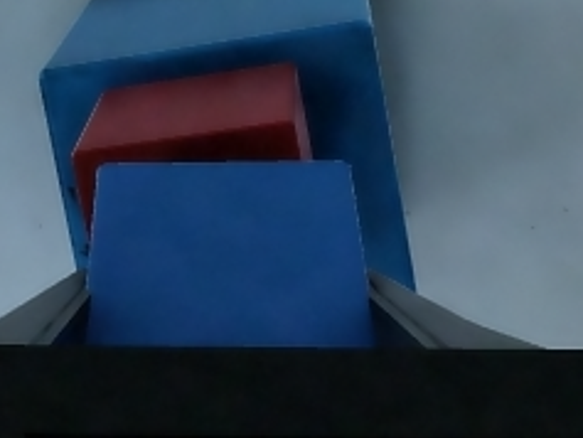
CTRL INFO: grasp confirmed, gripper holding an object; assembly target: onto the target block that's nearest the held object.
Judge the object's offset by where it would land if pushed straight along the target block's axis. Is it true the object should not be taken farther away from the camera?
No
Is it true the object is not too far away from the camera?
Yes
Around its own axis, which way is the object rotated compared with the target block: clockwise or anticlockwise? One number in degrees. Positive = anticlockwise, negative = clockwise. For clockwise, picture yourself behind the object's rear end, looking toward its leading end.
-10
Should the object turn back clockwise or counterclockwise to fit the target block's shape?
counterclockwise
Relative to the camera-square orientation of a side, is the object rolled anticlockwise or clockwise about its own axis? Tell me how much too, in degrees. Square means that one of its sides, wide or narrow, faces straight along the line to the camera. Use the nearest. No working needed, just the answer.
0°
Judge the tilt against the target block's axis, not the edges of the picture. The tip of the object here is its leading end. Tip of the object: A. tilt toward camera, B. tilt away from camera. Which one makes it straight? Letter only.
B
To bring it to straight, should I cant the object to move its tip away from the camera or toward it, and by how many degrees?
Tip away from the camera, 19°
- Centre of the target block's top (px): (202,250)
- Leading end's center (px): (224,253)
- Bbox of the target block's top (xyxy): [68, 120, 336, 375]
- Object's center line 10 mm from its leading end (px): (225,315)
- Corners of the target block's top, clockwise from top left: (68,152), (295,120), (336,348), (113,375)
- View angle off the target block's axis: 24°
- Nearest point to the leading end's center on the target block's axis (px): (198,270)
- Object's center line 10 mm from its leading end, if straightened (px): (219,289)
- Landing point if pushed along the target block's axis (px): (227,233)
